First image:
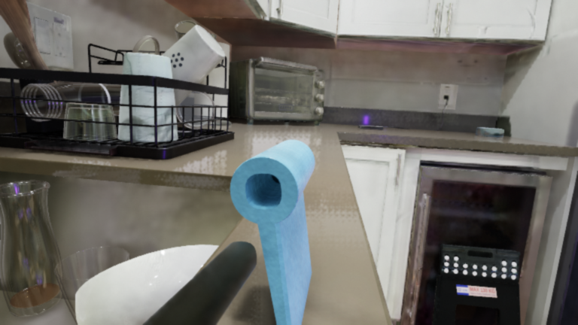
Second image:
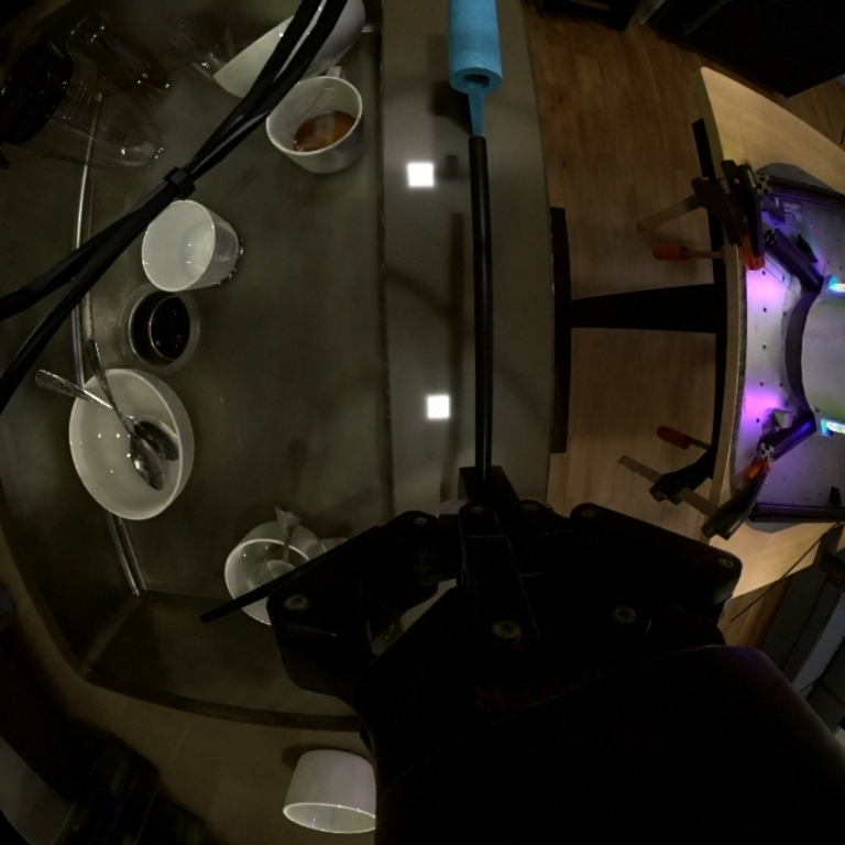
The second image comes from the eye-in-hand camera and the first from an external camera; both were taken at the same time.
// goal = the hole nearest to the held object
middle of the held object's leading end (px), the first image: (242,255)
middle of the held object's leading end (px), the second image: (477,139)
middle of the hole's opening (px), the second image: (475,81)
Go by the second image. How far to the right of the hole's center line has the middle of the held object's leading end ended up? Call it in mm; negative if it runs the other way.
-0.2
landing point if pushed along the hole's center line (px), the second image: (475,93)
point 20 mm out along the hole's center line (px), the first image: (245,210)
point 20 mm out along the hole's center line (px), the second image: (476,117)
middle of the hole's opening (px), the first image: (263,191)
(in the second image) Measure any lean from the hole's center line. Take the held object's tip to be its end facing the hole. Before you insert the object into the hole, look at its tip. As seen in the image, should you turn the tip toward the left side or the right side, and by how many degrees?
The right side, 2 degrees
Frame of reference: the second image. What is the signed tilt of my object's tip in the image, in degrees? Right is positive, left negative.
-2°
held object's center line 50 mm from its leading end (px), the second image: (482,240)
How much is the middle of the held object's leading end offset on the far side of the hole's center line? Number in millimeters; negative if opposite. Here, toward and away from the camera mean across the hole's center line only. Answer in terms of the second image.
9.7
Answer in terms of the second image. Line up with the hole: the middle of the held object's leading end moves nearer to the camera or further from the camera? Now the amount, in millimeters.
nearer, 9.7 mm
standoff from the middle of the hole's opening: 26.2 mm
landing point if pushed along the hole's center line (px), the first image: (267,220)
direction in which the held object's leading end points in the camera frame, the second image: [-0.01, -0.99, -0.12]
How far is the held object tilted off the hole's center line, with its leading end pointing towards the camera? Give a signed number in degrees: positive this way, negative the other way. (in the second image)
-6
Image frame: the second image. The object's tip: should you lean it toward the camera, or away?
toward
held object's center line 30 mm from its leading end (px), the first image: (188,318)
